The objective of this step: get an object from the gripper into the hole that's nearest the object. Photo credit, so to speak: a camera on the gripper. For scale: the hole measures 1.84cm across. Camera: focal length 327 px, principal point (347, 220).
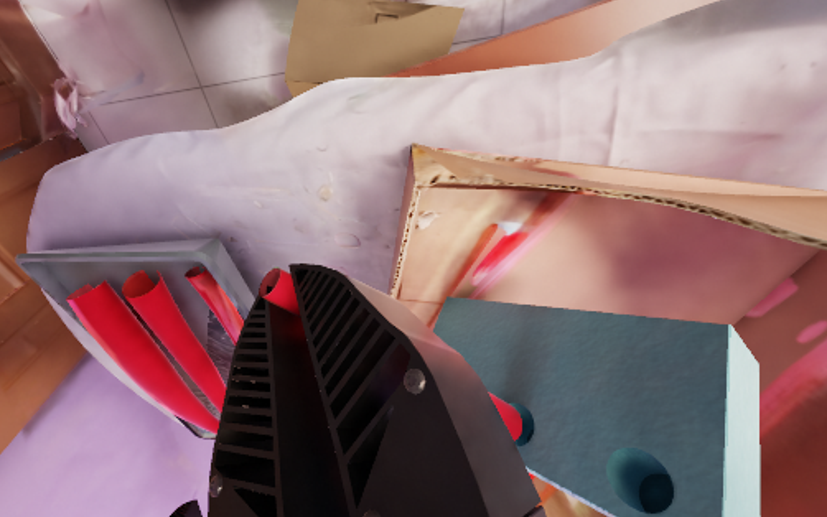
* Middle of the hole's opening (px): (514, 423)
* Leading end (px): (504, 422)
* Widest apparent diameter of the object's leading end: 41 px
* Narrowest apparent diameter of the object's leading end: 34 px
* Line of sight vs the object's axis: 26.9 degrees
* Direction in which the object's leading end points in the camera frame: [0.69, 0.57, 0.45]
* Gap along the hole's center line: 4 mm
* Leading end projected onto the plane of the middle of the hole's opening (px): (508, 425)
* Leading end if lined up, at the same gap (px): (509, 420)

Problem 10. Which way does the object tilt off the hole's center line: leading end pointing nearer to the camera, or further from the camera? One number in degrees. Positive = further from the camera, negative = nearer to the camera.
7.8

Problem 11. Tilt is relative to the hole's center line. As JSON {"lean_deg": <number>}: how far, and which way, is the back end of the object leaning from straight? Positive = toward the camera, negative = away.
{"lean_deg": 7.8}

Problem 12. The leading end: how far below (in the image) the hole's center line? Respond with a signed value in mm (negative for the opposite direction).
2

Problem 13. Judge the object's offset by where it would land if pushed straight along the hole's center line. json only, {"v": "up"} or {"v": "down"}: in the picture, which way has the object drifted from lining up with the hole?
{"v": "down"}

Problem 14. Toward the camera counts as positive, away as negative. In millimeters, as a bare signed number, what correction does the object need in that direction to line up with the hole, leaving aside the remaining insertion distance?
2

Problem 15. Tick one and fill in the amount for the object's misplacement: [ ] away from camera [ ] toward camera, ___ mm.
Away from camera, 2 mm

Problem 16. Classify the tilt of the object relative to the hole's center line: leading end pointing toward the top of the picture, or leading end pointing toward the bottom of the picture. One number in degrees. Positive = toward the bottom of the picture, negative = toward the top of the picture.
-1.6

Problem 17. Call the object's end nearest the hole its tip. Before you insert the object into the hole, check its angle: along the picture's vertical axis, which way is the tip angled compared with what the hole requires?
Up
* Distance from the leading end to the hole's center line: 3 mm
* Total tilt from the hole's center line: 8.0 degrees
